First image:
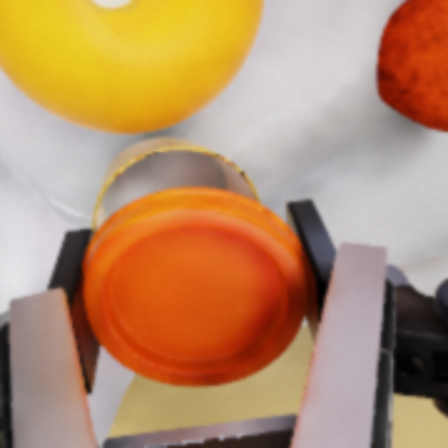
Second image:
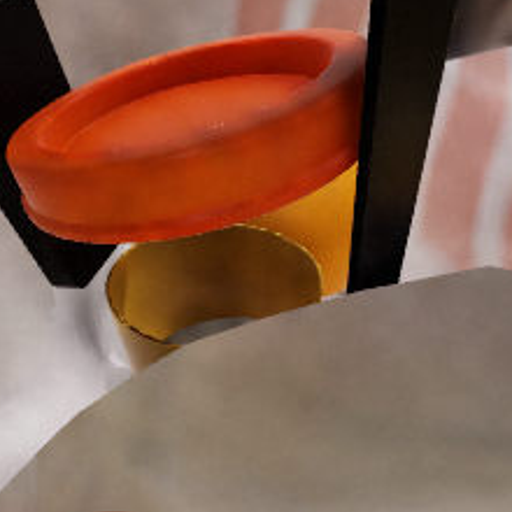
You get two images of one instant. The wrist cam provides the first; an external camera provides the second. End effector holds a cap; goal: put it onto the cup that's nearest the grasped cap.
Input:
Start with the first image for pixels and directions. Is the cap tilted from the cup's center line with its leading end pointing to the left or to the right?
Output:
Right
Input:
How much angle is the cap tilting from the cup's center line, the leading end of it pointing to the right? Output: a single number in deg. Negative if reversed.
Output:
10
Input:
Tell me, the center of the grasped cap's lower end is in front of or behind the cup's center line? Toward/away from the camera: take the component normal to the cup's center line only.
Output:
Behind
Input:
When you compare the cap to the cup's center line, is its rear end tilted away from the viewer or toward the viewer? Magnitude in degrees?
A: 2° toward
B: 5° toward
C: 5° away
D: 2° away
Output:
D
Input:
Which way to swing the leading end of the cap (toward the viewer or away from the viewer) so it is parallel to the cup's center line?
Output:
Away
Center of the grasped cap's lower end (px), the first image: (196, 284)
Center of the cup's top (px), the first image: (180, 226)
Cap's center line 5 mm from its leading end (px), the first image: (196, 296)
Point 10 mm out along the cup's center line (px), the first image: (185, 241)
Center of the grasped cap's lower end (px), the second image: (193, 150)
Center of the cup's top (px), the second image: (214, 274)
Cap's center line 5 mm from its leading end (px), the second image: (183, 110)
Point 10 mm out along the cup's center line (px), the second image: (211, 227)
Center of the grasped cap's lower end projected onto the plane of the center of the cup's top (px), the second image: (204, 287)
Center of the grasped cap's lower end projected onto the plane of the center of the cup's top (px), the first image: (181, 242)
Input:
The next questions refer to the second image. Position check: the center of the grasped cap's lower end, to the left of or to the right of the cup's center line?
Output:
Left
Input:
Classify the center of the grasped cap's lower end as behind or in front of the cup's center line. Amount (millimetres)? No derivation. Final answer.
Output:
In front, 4.2 mm
